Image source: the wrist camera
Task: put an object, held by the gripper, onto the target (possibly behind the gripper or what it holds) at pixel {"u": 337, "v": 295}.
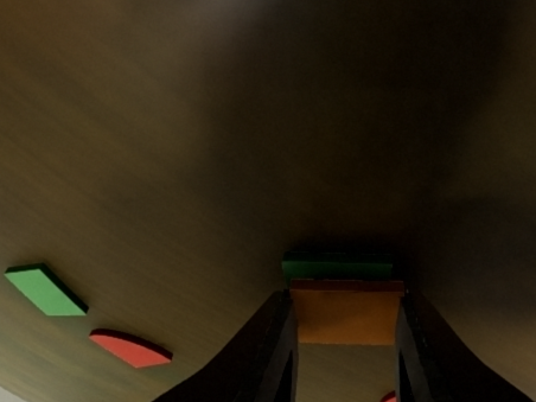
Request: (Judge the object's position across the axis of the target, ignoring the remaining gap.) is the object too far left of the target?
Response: no
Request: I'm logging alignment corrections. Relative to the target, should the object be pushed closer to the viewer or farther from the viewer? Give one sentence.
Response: It should be pushed closer to the viewer.
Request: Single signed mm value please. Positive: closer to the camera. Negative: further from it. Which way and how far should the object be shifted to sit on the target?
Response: 0.9
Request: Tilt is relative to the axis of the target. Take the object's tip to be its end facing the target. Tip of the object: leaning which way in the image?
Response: Left
